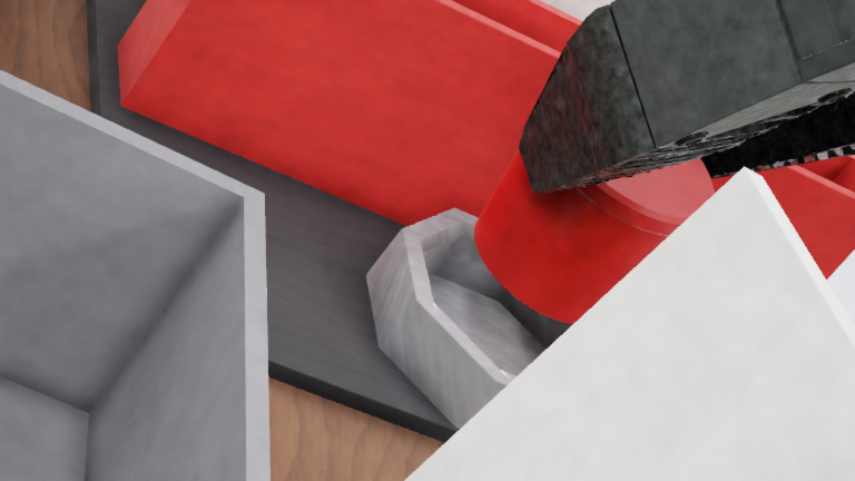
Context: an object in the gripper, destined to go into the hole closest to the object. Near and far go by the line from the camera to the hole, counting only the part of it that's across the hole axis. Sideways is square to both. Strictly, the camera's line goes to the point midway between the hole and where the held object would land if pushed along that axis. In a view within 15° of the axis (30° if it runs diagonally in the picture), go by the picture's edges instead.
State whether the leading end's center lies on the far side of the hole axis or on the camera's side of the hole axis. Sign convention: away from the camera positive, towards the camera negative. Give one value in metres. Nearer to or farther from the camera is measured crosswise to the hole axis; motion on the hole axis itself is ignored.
0.0007
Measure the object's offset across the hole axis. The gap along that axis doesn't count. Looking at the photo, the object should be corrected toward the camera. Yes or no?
Yes
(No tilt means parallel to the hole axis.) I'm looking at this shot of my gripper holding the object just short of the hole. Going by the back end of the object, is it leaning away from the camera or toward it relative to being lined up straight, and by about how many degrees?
Toward the camera, 2.8°
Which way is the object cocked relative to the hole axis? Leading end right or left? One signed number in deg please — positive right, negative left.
1.4
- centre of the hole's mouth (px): [518, 308]
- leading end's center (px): [540, 266]
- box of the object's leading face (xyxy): [473, 209, 607, 325]
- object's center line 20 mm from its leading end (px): [594, 197]
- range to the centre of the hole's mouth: 46.8 cm
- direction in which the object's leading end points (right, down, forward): [-0.50, 0.69, 0.52]
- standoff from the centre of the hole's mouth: 0.0103 m
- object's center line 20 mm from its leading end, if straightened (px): [597, 197]
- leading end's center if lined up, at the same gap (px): [546, 273]
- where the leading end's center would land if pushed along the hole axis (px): [512, 301]
